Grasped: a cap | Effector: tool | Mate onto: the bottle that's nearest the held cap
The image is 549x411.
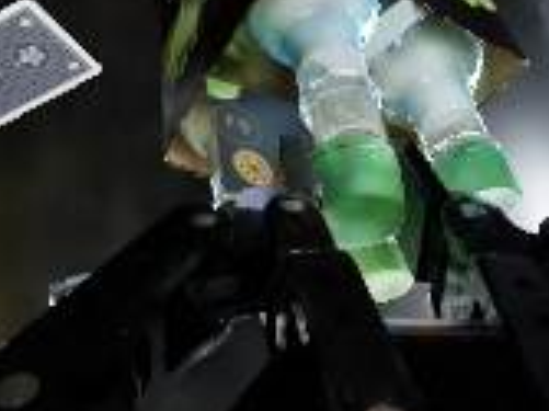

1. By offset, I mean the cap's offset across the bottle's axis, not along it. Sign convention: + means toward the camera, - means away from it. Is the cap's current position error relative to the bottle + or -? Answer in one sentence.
The error is +.
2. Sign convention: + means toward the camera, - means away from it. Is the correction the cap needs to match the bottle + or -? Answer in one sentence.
The correction is -.
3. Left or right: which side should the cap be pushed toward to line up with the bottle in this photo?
right
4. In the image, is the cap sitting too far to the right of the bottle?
No
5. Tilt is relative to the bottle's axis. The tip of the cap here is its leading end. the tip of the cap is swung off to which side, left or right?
right
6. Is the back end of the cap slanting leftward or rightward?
It slants leftward.
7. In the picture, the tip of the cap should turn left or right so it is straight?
left
